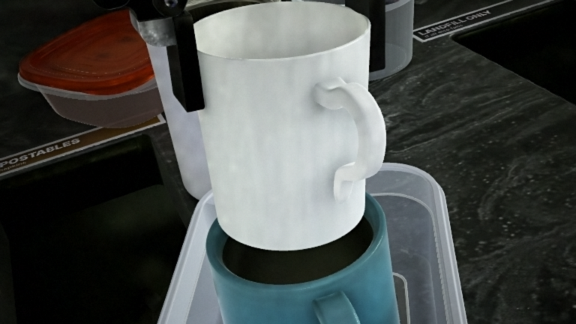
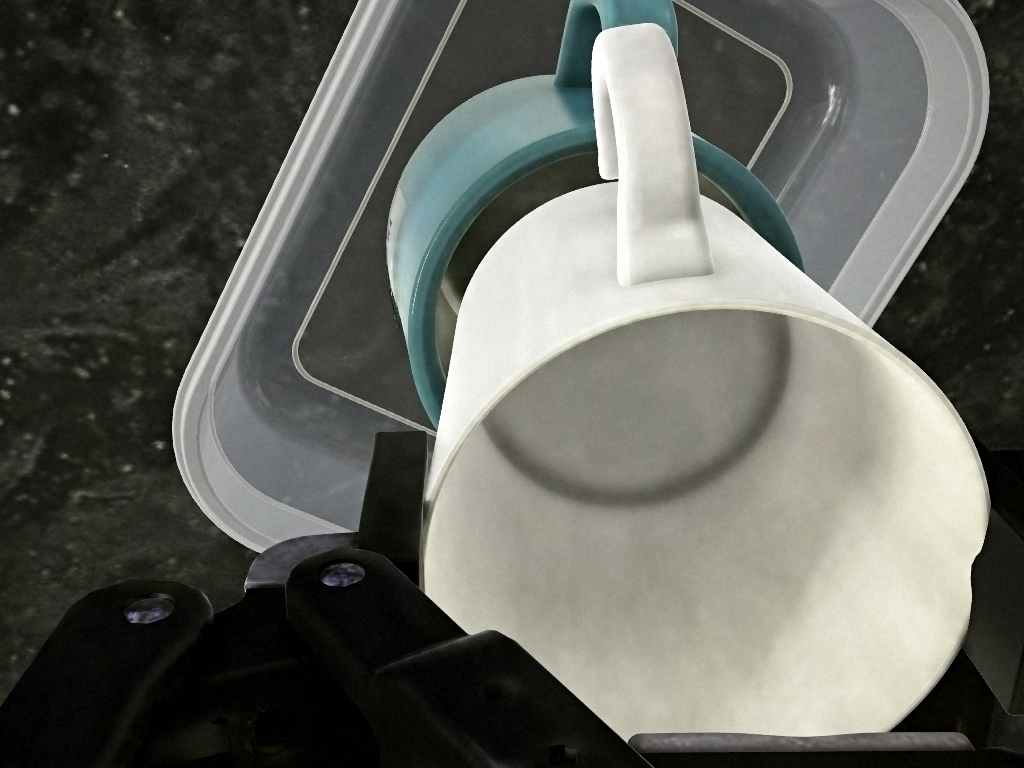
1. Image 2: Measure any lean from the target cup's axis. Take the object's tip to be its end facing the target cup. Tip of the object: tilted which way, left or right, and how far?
5.8° to the right
